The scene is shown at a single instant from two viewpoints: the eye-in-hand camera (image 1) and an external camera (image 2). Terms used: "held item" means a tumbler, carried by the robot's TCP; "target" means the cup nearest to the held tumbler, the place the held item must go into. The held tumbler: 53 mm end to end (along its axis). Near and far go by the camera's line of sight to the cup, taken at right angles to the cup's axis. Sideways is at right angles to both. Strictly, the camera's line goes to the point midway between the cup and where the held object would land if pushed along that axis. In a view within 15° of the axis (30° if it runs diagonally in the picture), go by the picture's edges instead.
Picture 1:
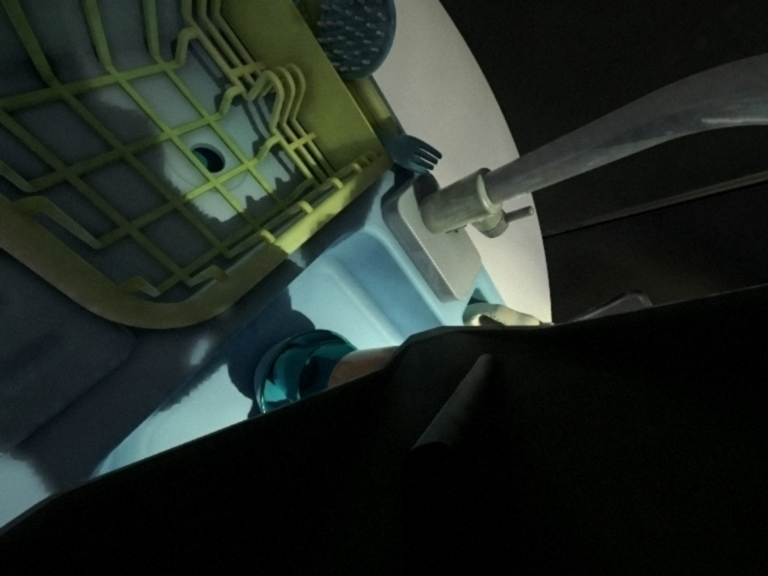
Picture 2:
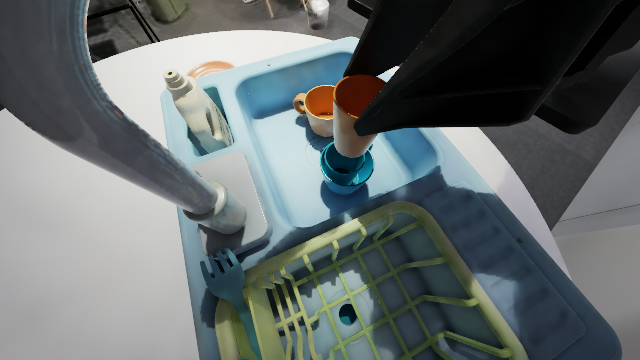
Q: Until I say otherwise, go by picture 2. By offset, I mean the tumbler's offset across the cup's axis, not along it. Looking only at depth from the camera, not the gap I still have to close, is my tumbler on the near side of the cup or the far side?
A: It's on the near side.
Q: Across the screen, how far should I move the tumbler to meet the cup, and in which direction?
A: 2.8 mm to the left
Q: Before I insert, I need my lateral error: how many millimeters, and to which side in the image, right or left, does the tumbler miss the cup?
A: 2.8 mm, right
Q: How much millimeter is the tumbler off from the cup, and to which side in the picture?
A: 2.8 mm to the right
